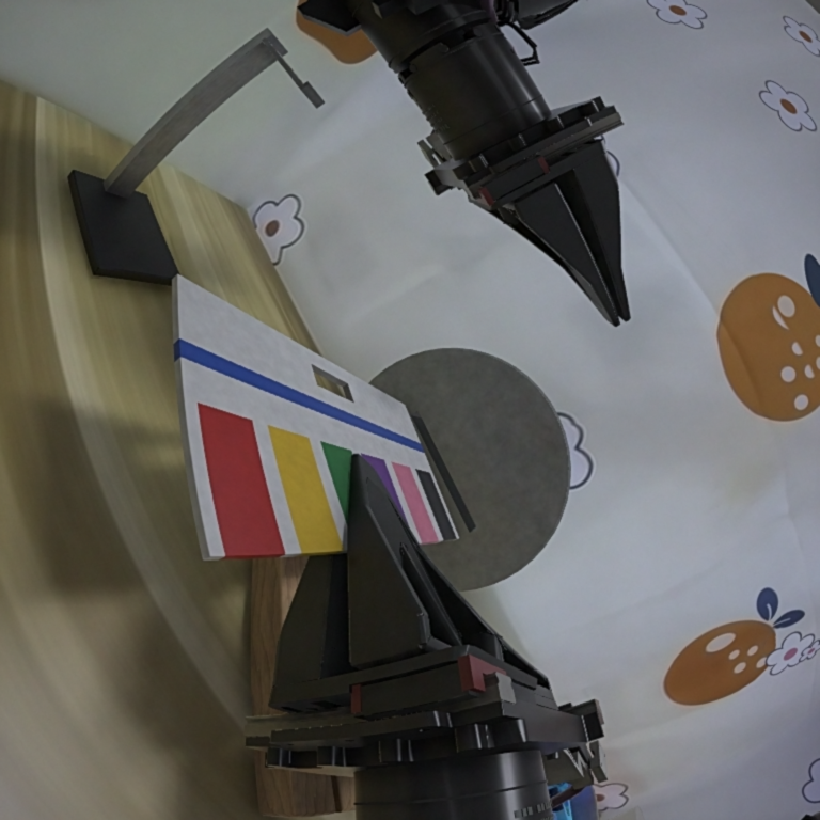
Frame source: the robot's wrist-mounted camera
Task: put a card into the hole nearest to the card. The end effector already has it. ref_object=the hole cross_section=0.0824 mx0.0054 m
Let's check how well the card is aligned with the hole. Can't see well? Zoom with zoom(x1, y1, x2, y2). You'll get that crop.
zoom(20, 260, 530, 770)
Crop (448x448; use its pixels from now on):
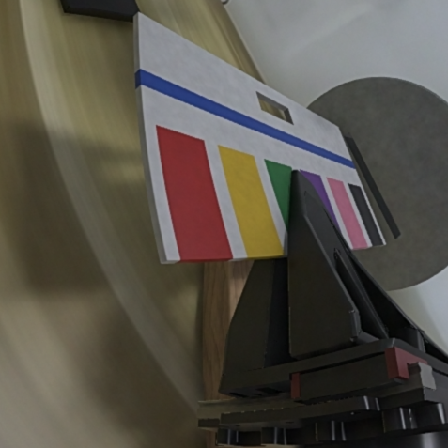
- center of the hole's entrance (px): (372, 185)
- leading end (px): (359, 183)
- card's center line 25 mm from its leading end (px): (341, 178)
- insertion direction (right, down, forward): [0.33, 0.10, 0.94]
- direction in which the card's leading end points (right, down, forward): [0.42, 0.24, 0.88]
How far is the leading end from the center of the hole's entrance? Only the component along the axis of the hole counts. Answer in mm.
Can't tell exactly at this size: probably 19 to 46 mm. A closer look would settle it.
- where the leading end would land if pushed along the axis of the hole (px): (374, 181)
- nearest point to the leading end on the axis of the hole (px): (356, 187)
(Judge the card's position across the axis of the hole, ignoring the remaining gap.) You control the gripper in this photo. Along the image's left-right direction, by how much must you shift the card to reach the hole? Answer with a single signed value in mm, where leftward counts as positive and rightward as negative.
+1.5 mm
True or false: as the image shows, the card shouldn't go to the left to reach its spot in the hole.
False
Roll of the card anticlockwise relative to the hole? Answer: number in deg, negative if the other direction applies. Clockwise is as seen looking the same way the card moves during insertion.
-1.4
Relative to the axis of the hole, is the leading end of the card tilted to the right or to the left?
right
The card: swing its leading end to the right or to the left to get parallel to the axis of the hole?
left
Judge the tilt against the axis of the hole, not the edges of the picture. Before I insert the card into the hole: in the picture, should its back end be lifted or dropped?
Dropped
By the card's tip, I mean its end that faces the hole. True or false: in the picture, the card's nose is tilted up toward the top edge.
False
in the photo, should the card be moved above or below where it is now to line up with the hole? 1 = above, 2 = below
2
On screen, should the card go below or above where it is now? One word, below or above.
below
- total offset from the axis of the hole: 2.8 mm
